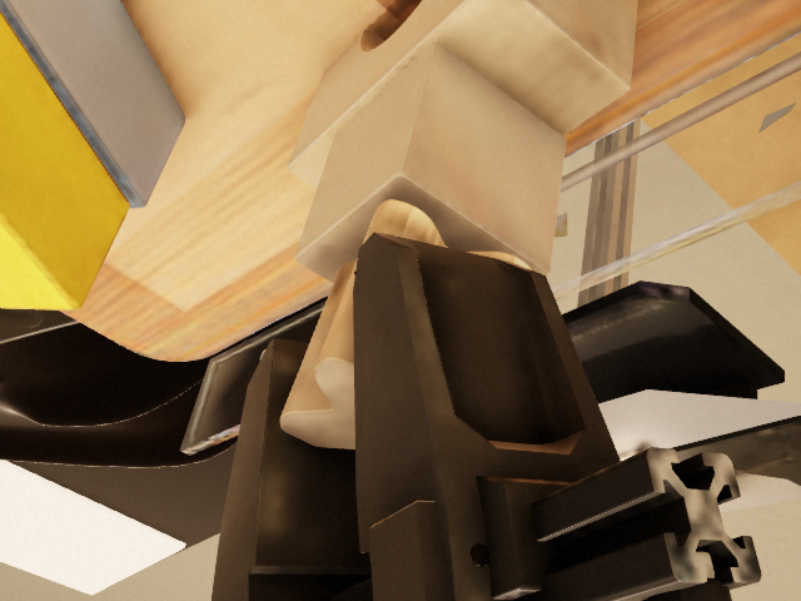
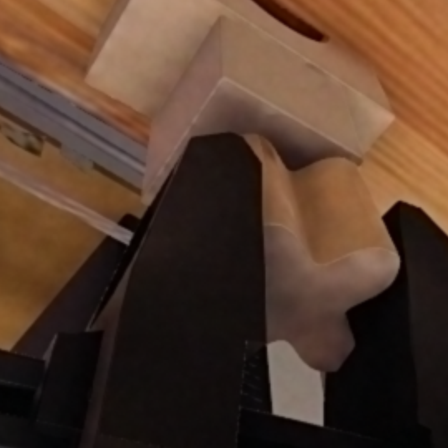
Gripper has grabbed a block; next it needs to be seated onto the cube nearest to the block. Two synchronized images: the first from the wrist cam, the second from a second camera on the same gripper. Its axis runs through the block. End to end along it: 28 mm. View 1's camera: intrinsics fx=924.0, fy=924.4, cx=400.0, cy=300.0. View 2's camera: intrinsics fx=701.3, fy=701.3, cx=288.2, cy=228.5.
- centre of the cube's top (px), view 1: (417, 268)
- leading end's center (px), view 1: (430, 274)
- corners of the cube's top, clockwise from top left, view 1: (289, 260), (399, 172), (554, 276), (431, 344)
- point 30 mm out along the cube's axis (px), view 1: (375, 439)
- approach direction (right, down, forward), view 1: [0.20, -0.80, 0.57]
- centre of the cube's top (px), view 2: (251, 181)
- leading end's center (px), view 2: (276, 204)
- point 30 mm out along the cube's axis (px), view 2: (262, 294)
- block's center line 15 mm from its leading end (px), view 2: (288, 253)
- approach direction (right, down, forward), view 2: [-0.09, -0.60, 0.79]
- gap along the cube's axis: 3.8 mm
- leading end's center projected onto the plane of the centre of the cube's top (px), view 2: (275, 192)
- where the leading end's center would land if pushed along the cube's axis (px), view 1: (435, 255)

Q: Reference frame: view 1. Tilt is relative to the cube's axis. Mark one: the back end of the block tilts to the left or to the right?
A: left

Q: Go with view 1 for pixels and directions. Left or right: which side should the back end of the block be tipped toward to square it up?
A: Right

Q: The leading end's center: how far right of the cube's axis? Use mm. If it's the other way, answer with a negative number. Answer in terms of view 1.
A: 2.3

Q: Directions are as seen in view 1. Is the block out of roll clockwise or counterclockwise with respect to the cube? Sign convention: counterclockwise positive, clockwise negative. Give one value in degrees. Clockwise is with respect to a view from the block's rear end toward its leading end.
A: 14.2

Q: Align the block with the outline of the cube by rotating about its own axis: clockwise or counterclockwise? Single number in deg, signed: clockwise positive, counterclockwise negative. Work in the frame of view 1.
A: 14.2

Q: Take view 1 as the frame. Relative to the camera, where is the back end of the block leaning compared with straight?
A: Toward the camera

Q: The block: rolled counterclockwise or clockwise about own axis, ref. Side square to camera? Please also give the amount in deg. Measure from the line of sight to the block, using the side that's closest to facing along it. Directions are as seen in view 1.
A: 13.3° clockwise

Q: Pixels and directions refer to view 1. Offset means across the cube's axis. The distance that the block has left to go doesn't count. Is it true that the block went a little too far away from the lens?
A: No

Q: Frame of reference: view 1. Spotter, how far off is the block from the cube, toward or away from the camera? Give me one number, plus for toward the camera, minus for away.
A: +4.4 mm

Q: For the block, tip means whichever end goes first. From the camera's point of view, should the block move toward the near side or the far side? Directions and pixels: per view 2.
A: Toward the near side.
